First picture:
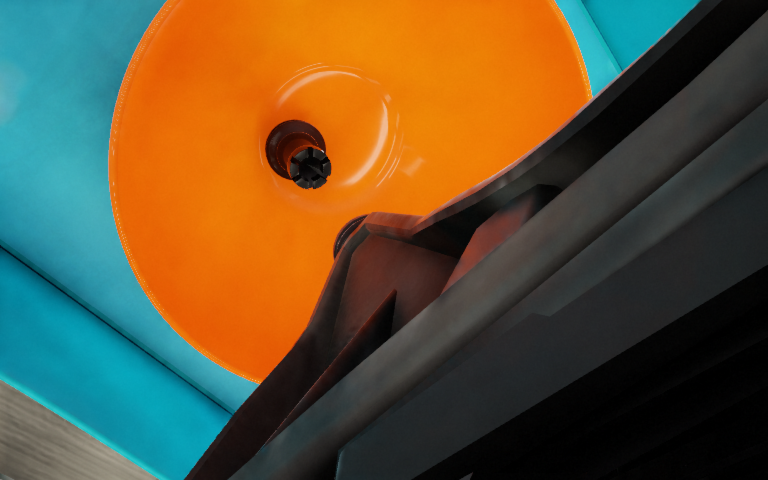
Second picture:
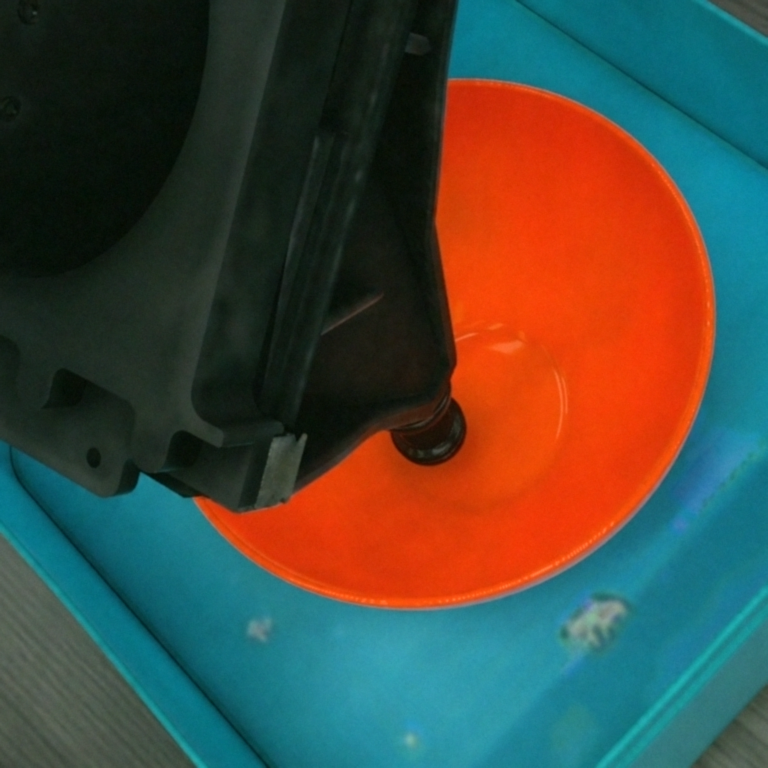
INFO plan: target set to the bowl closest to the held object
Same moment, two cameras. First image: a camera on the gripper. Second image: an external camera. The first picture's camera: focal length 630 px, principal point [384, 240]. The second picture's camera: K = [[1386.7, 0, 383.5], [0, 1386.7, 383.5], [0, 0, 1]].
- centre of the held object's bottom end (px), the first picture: [367, 248]
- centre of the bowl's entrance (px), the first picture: [379, 182]
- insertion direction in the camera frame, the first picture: [-0.30, -0.34, 0.89]
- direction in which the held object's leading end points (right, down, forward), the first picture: [-0.32, -0.27, 0.91]
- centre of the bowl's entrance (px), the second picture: [420, 323]
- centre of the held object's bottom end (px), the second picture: [409, 395]
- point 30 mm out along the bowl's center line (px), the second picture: [379, 255]
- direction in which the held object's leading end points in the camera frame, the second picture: [0.24, 0.43, 0.87]
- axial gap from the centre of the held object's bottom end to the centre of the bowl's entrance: 1.0 mm
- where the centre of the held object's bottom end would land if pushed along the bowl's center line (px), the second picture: [410, 397]
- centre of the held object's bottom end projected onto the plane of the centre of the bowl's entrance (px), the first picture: [366, 247]

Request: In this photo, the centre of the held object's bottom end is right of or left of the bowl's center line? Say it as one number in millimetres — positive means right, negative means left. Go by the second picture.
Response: -2.1

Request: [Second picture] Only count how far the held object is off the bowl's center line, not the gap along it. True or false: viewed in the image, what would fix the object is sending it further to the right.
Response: True

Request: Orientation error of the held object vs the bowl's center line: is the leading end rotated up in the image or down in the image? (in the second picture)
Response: down

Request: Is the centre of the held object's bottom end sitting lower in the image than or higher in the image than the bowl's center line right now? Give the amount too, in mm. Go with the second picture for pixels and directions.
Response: 15.5 mm lower

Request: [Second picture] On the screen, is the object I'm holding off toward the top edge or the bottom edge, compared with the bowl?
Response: bottom
